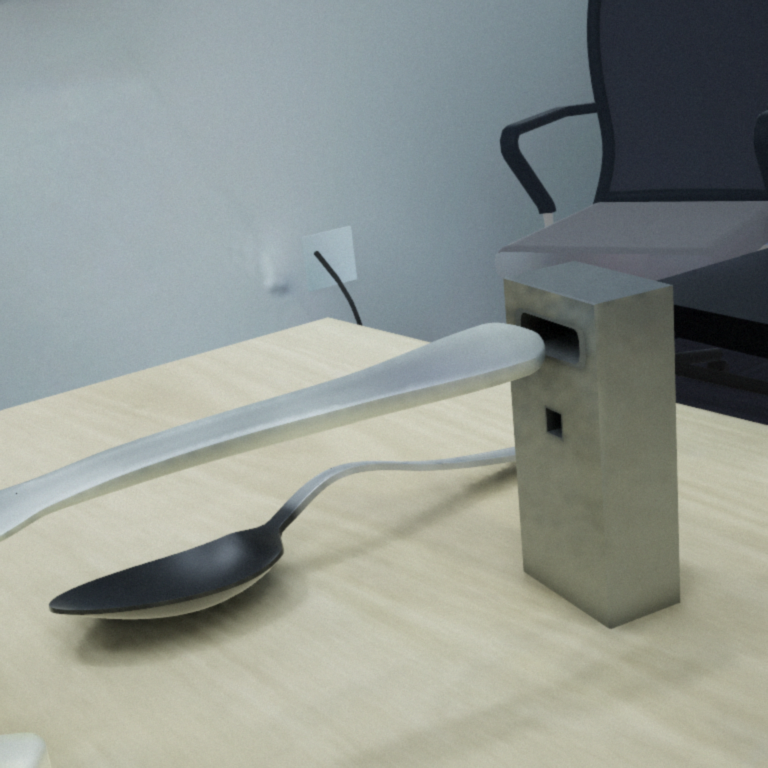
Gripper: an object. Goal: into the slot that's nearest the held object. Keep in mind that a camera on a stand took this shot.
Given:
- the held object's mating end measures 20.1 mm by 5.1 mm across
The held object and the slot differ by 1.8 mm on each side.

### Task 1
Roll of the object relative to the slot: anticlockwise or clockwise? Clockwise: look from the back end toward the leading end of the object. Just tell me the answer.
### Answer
Clockwise
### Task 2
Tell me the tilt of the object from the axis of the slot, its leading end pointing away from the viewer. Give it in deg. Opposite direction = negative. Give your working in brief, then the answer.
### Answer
If it were straight, the object would be seen about 58° from end-on
It's seen about 60° from end-on
Its back end leans 60 - 58 = 2° away from the viewer, so its leading end points toward the viewer
So: -2
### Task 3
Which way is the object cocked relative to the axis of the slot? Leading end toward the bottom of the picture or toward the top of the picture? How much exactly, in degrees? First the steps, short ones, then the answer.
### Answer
Leading end at (538, 339)
50 mm back along its center line: (345, 398)
If it were straight, that would be at (345, 388)
The difference has a component of 10.1 px toward the bottom of the picture
At about 4.63 px/mm, that's 10.1 / 4.63 = 2.2 mm
Its back end leans asin(2.2 / 50) = 3° that way, so its leading end points toward the top of the picture
So: Up, 3°
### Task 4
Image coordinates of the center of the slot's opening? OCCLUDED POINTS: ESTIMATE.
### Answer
(549, 338)
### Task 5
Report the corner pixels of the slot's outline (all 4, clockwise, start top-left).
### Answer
(519, 311), (578, 330), (580, 367), (522, 345)
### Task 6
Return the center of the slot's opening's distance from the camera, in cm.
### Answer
28.1 cm
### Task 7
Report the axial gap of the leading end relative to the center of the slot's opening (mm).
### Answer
3.2 mm
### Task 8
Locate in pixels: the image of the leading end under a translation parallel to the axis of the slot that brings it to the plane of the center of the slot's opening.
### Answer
(549, 336)
